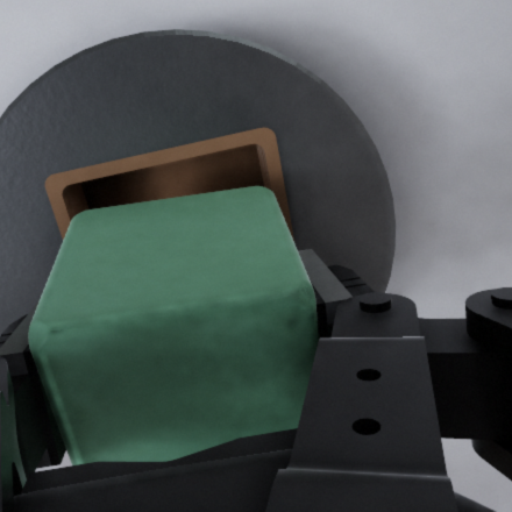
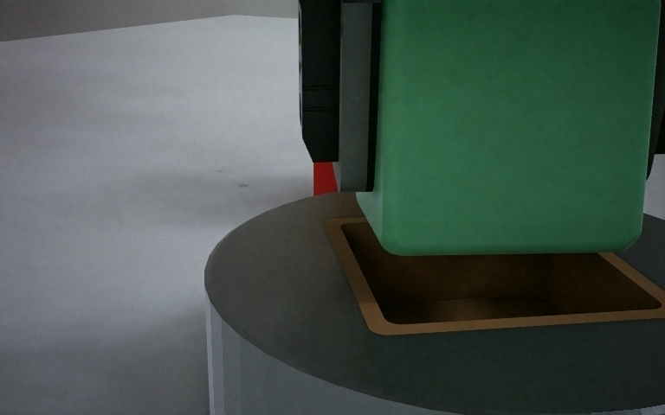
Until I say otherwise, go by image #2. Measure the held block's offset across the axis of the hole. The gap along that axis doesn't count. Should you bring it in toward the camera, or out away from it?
In toward the camera

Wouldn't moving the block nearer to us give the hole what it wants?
Yes

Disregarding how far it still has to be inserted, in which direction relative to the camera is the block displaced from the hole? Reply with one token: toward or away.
away

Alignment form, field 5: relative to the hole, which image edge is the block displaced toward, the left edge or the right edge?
Left edge

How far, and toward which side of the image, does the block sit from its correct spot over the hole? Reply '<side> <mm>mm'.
left 0.9mm

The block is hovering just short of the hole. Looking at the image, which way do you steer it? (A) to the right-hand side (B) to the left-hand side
A

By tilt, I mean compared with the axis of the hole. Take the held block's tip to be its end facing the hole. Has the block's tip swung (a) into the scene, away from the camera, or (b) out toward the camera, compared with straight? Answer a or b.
b

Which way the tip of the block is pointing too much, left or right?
It points too much to the right.

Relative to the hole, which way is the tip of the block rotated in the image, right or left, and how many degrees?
Right, 2 degrees

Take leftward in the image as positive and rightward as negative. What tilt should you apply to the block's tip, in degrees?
2°
